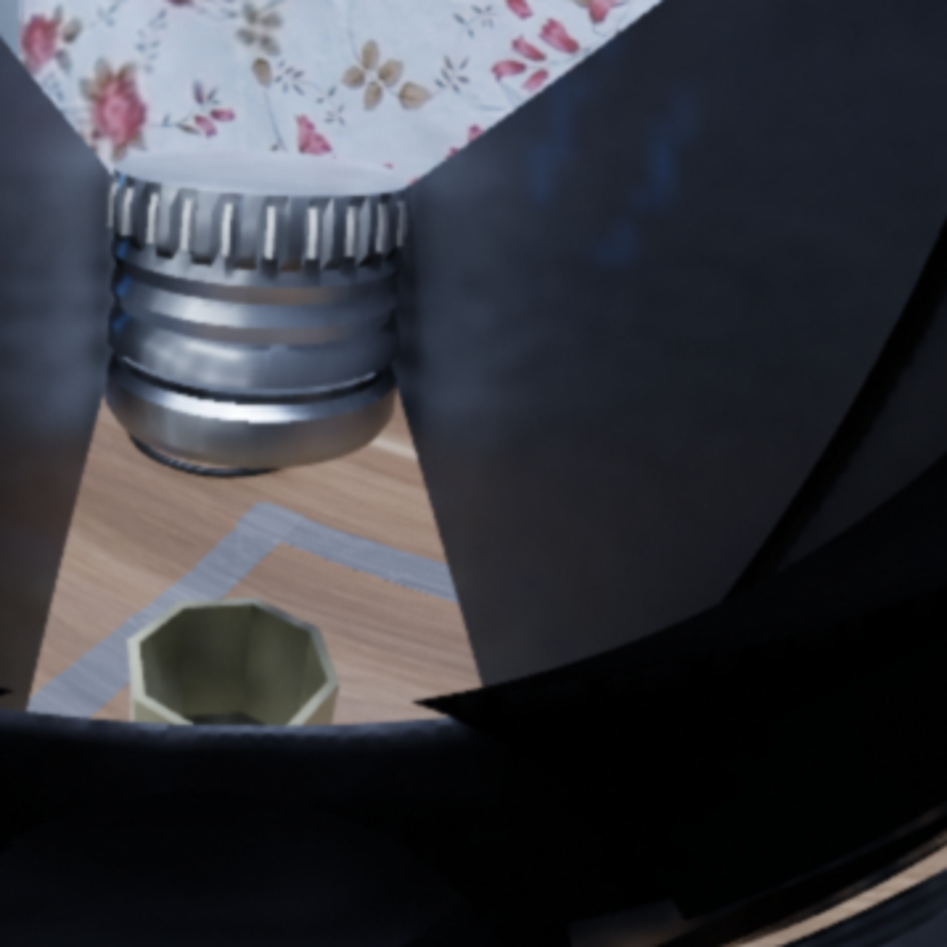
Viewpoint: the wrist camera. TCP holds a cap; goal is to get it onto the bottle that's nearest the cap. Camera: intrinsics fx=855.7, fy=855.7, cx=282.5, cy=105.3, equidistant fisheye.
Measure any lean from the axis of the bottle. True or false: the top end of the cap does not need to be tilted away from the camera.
True

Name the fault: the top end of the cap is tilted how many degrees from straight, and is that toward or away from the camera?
7.1 degrees away from the camera

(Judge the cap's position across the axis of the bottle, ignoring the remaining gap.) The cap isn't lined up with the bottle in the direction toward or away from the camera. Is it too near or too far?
Too far
